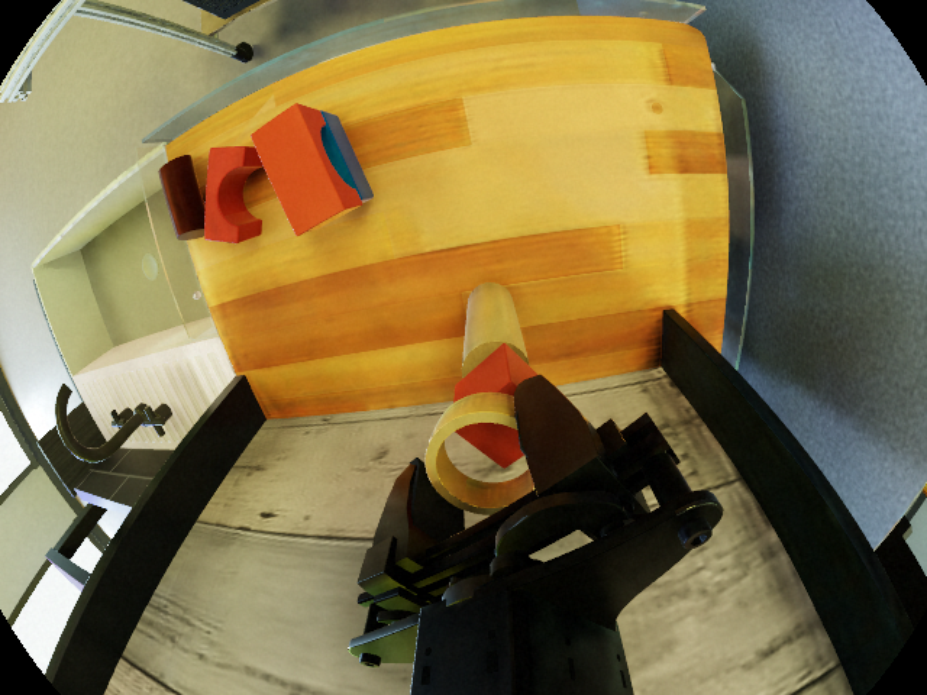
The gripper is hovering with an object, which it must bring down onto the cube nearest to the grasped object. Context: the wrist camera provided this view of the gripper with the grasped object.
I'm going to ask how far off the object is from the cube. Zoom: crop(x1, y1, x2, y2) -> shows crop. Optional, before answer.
crop(380, 270, 610, 500)
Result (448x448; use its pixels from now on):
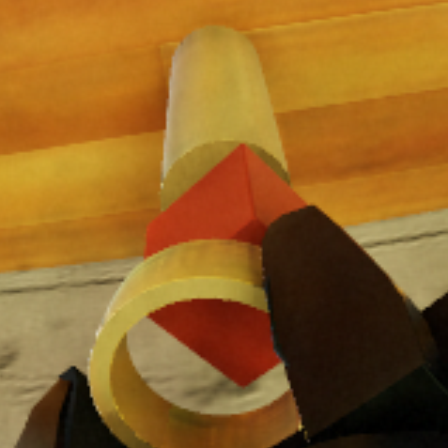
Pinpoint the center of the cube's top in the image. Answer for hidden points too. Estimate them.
(248, 312)
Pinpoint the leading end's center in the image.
(217, 341)
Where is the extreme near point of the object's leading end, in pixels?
(211, 238)
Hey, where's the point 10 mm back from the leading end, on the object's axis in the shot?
(213, 371)
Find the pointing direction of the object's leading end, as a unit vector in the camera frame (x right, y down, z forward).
[0.14, -0.28, 0.95]
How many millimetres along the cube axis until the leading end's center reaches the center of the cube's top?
6 mm
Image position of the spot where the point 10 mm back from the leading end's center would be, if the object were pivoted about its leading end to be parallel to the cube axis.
(218, 379)
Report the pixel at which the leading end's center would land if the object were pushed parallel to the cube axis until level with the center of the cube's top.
(216, 321)
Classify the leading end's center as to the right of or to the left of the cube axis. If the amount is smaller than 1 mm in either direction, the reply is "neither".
left
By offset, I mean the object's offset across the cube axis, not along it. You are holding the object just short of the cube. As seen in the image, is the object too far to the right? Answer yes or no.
No
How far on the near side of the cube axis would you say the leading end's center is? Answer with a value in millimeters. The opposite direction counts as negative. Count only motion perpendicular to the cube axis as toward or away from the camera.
-2
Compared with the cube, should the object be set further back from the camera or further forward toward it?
Further forward
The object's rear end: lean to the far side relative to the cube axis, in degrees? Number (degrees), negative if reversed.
-10
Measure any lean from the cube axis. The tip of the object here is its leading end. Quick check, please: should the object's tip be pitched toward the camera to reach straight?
Yes
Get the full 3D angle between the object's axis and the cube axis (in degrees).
11°
